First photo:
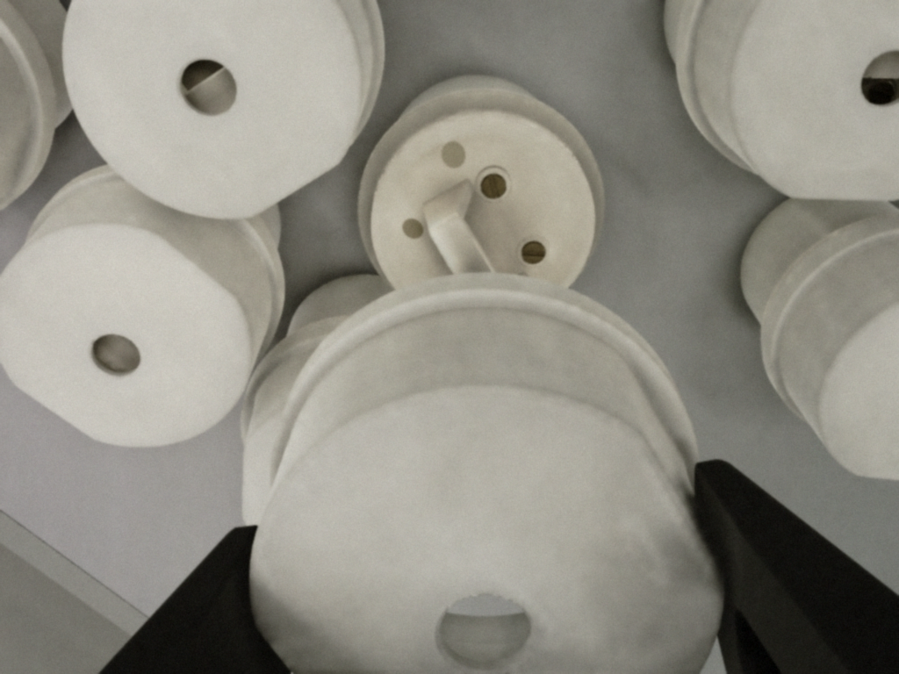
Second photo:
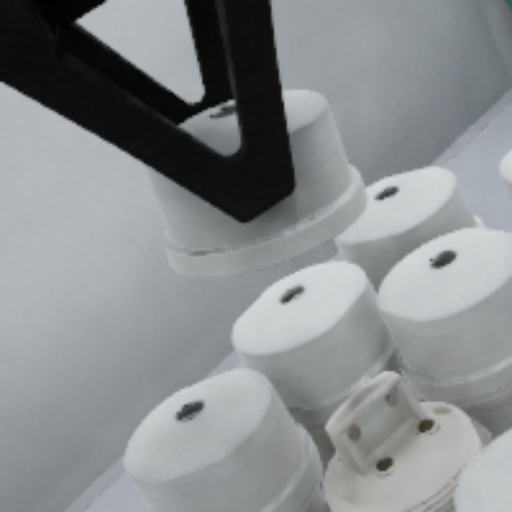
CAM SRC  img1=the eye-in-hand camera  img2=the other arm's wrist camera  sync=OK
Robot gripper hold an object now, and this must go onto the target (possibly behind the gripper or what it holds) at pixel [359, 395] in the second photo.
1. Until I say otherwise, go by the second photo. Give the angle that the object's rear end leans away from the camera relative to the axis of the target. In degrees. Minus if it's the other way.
2
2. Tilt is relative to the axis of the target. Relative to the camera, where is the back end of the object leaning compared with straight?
Away from the camera
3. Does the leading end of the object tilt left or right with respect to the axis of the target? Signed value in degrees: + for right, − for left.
-8
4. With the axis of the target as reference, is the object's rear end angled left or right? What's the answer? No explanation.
right
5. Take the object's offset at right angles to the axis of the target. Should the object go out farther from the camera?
No
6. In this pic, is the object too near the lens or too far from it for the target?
Too far
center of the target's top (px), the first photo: [478, 281]
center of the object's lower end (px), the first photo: [483, 467]
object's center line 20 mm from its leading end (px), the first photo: [484, 563]
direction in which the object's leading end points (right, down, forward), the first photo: [0.03, -0.36, 0.93]
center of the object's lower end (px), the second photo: [269, 227]
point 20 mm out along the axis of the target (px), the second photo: [326, 334]
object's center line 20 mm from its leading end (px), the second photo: [243, 153]
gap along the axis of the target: 52.1 mm
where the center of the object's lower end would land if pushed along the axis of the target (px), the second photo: [357, 392]
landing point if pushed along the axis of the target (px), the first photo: [466, 283]
